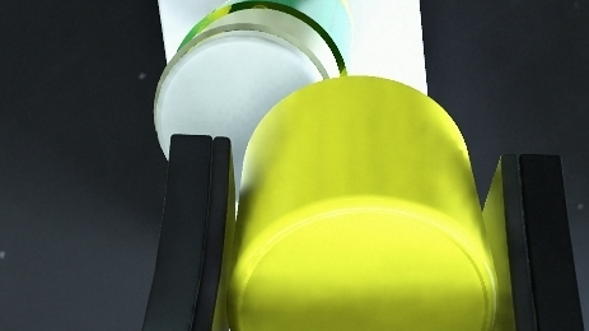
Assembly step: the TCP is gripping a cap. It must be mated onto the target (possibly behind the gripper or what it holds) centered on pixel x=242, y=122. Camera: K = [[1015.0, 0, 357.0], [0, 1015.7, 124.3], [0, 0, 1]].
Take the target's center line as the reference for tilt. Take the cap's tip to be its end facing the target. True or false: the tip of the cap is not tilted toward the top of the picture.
False
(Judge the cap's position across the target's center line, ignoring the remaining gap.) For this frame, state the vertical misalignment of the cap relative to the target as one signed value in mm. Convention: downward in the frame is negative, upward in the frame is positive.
-6 mm
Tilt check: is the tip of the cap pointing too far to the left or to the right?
left
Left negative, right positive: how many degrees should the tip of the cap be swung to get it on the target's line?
2°
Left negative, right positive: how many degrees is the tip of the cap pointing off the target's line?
-2°
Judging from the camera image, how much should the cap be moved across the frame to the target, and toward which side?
16 mm toward the left
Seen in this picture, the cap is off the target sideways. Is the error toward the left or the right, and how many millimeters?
Toward the right, 16 mm
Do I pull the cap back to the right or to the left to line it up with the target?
left
